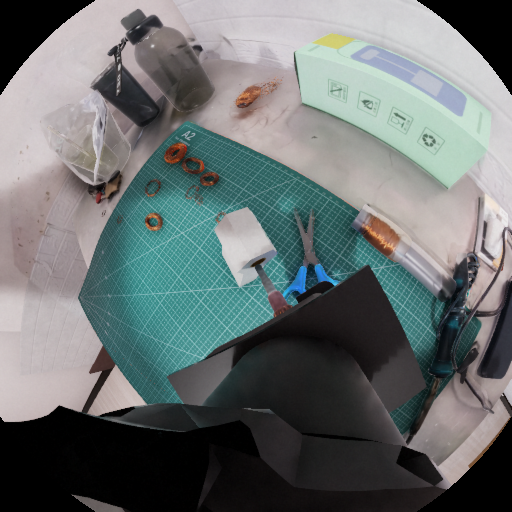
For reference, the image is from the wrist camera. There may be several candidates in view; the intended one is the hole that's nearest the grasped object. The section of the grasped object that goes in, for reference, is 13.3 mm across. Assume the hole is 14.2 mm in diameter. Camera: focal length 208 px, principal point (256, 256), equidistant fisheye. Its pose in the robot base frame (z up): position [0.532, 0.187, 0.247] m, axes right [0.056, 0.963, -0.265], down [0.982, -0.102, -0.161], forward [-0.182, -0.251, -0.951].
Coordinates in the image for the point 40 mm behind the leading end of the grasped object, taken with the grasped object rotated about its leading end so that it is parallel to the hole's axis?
(279, 303)

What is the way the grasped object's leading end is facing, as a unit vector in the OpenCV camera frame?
[-0.44, -0.78, 0.45]

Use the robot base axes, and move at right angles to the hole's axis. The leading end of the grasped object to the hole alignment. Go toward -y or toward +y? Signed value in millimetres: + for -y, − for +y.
-2

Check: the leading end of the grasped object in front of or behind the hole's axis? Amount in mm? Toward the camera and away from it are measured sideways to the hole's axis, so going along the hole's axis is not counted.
Can't tell exactly from this view: probably between 3 mm in front and 13 mm behind. I'd look again from closer, or from another side.

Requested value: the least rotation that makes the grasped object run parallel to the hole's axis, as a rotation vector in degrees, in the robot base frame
[-5, 9, -1]

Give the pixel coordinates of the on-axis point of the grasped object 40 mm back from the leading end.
(278, 303)

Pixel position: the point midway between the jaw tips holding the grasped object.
(299, 336)

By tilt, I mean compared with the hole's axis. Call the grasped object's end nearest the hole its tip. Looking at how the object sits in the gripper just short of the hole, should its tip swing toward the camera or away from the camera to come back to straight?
Its tip should swing 10° toward the camera.

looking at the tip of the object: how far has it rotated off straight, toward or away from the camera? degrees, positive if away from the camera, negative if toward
+10°

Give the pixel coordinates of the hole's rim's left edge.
(251, 266)

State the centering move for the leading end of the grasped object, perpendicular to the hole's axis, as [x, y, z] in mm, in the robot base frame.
[-0.9, 1.9, 0.1]

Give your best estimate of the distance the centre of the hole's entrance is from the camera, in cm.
19.1 cm

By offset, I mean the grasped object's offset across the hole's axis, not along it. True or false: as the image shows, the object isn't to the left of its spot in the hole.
False

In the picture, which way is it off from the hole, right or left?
left

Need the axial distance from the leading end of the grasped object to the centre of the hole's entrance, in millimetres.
2 mm

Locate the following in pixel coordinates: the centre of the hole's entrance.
(258, 262)

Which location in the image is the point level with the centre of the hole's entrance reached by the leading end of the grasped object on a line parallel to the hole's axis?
(256, 263)

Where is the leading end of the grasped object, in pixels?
(257, 265)

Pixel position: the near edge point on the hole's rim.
(257, 260)

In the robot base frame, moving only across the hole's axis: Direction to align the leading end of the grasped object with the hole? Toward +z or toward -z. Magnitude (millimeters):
Hard to tell from this view: probably between 7 mm -z and 6 mm +z. A closer look or another angle would help.
